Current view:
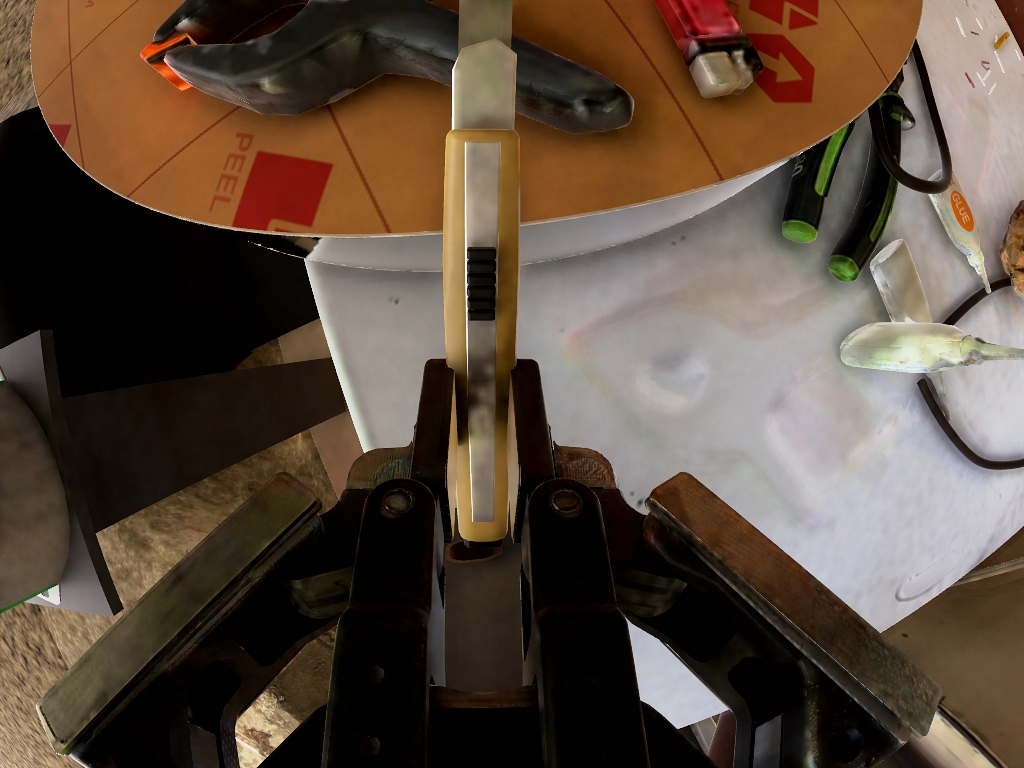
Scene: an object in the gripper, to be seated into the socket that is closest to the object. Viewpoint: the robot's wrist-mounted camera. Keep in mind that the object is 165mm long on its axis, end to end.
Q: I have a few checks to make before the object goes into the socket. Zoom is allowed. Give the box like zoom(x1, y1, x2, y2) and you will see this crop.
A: zoom(360, 380, 570, 590)
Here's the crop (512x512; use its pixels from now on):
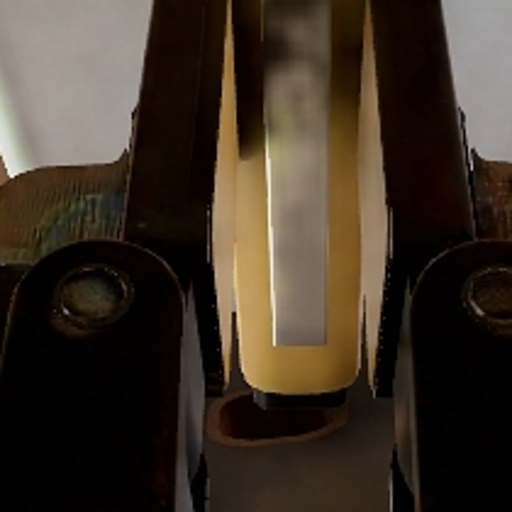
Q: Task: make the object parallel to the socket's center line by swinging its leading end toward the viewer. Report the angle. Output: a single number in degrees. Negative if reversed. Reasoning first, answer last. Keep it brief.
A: If it were straight, the object would be seen about 50° from end-on
It's seen about 36° from end-on
Its tail end leans 50 - 36 = 14° toward the viewer, so its leading end points away from the viewer
Answer: 14
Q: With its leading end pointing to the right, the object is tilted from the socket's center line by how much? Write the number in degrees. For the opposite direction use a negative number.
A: -7
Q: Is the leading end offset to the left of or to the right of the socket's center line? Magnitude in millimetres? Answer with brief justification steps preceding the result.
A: Leading end at (300, 392), socket at (277, 413)
Gap along the axis ≈ 3.8 mm
Pushed straight in, it lands at (305, 413)
Its miss has a component of 27.7 px to the right
Scale that way ≈ 7.64 px/mm
Offset = 27.7 / 7.64 = 3.6 mm
Answer: 3.6 mm right
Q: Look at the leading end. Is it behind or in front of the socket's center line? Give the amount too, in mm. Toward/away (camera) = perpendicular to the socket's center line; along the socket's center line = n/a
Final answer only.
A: 1.3 mm in front
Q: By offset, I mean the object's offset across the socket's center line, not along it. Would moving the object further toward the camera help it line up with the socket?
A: No
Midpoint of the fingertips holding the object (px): (296, 23)
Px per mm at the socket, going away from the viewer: 4.9
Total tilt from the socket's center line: 16°
